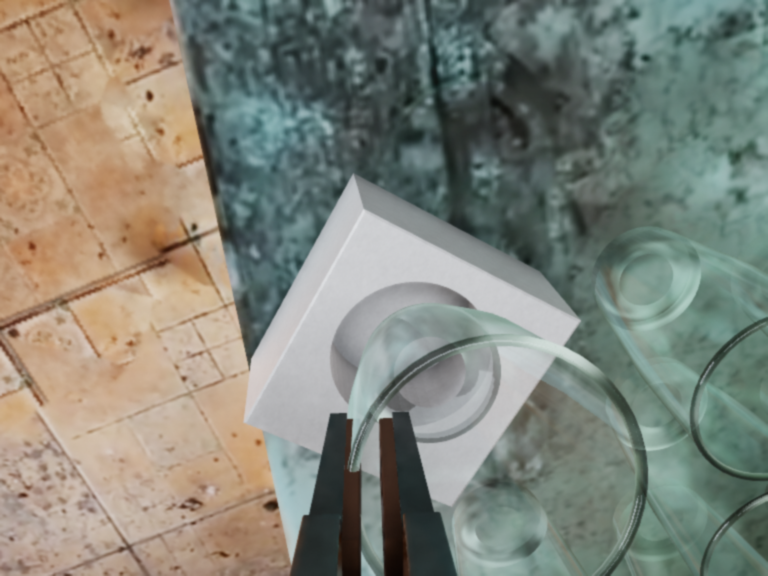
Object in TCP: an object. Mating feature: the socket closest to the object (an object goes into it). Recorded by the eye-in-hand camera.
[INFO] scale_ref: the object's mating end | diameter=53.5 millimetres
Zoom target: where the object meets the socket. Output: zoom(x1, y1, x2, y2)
zoom(180, 116, 640, 576)
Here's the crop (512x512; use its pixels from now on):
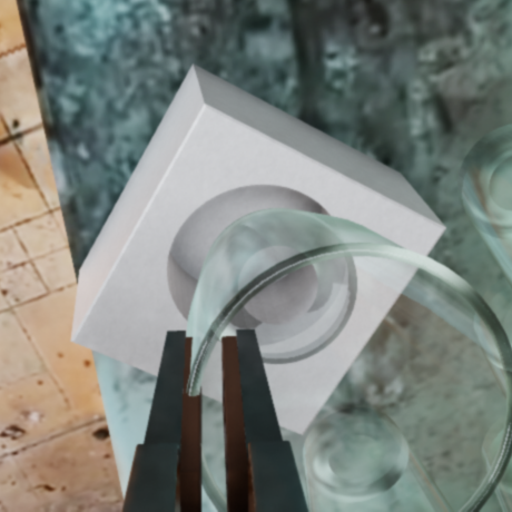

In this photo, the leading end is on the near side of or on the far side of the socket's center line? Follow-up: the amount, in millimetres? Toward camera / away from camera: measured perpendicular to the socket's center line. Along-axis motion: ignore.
4 mm to the near side

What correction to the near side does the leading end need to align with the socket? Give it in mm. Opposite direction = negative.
-4

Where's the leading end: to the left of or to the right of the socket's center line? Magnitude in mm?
4 mm right

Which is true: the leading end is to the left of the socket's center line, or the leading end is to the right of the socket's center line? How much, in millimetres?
4 mm right

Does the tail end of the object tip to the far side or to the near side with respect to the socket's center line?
Near side

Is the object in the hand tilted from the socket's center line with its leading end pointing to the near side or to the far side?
Far side
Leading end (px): (275, 281)
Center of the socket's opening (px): (257, 268)
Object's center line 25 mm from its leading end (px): (288, 301)
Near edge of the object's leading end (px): (252, 211)
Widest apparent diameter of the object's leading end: 149 px
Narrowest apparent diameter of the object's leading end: 144 px
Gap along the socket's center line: 19 mm
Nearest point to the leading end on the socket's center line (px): (266, 297)
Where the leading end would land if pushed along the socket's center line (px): (266, 253)
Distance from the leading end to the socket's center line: 6 mm
